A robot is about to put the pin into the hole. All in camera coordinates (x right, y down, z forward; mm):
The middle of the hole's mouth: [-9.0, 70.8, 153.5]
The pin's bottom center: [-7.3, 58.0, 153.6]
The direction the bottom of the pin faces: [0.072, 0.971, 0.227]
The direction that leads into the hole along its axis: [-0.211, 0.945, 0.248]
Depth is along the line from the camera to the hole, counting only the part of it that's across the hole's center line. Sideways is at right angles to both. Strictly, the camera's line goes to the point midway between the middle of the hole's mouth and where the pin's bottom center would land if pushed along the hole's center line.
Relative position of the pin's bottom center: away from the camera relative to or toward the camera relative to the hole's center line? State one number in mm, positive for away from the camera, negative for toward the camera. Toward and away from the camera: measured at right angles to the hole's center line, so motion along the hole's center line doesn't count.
3.2
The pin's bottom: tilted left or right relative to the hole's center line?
right
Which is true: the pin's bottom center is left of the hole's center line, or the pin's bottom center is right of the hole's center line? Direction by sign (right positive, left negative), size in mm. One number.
-1.2
